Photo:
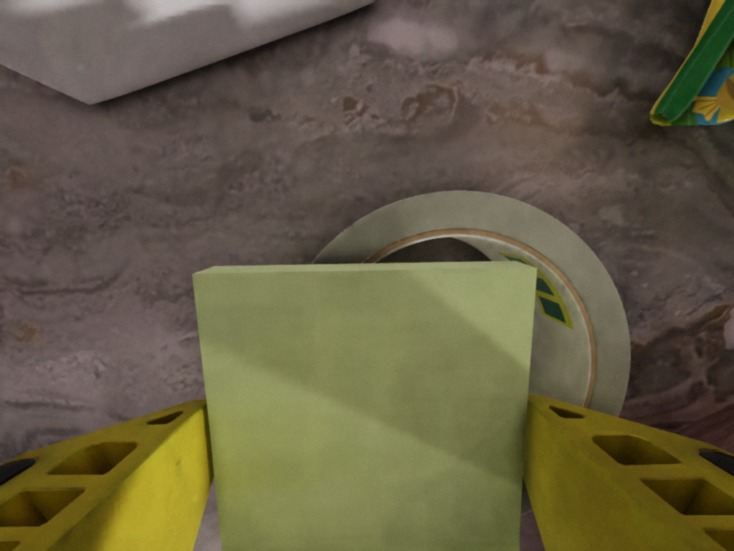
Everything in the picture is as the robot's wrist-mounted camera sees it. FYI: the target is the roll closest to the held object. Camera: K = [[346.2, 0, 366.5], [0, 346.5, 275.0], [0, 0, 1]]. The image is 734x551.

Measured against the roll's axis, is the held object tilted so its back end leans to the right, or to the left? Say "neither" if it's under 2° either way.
neither

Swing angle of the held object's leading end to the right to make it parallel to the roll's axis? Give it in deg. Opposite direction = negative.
-1.5

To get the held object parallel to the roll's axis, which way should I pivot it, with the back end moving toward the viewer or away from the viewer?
Toward

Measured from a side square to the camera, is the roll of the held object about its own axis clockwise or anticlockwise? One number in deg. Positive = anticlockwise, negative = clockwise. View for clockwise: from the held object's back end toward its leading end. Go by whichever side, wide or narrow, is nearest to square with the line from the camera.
1.4
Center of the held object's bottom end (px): (367,400)
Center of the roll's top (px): (453,372)
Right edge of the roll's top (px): (630,322)
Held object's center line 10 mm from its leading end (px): (367,422)
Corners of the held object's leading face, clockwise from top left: (213,265), (516,260), (500,517), (239,520)
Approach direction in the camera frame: [-0.01, -0.13, 0.99]
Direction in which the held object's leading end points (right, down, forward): [0.00, -0.19, 0.98]
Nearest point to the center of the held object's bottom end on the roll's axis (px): (456,377)
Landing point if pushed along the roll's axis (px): (367,394)
